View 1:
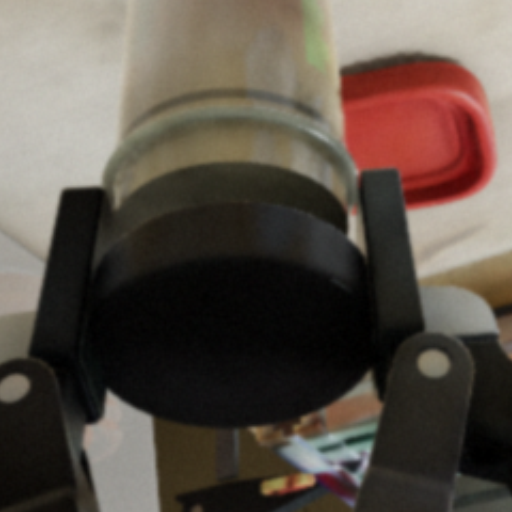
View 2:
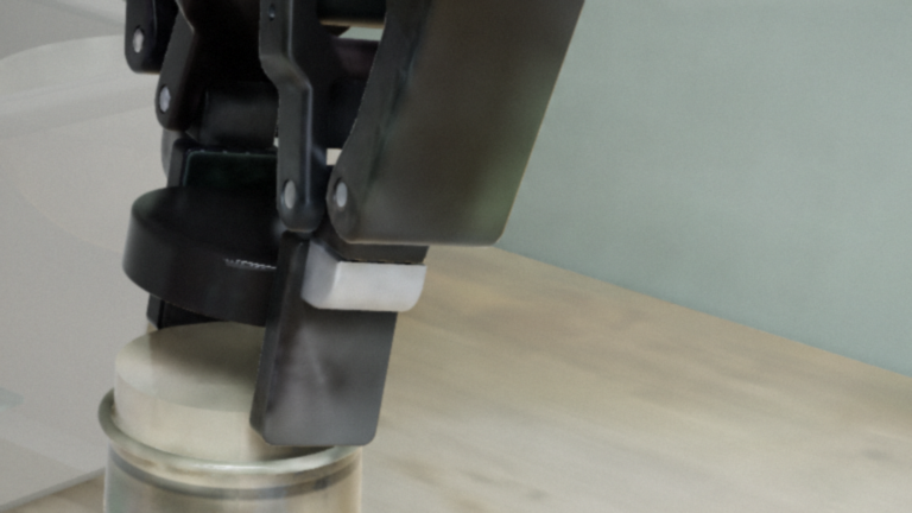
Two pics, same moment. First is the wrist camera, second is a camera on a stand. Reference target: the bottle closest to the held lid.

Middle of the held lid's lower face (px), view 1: (234, 298)
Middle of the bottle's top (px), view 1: (232, 235)
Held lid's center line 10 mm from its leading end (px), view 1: (234, 345)
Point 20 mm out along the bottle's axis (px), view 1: (232, 329)
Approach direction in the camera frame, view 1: [-0.07, -0.75, 0.65]
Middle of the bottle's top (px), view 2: (238, 364)
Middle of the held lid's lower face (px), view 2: (258, 285)
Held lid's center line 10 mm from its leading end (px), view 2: (267, 232)
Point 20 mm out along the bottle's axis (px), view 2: (242, 261)
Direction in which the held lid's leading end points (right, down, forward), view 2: [-0.19, 0.95, 0.26]
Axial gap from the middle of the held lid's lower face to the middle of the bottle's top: 15.5 mm
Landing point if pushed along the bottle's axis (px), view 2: (254, 364)
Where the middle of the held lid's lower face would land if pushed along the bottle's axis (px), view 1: (234, 226)
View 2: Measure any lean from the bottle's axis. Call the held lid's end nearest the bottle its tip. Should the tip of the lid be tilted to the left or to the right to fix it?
The tip should be tilted to the right.
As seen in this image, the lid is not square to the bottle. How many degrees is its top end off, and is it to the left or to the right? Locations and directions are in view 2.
7 degrees, to the right
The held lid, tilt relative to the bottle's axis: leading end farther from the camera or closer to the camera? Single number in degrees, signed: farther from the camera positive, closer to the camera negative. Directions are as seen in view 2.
-3
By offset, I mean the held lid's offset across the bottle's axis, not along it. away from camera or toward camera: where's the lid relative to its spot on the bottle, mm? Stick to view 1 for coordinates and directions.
toward camera, 2.9 mm
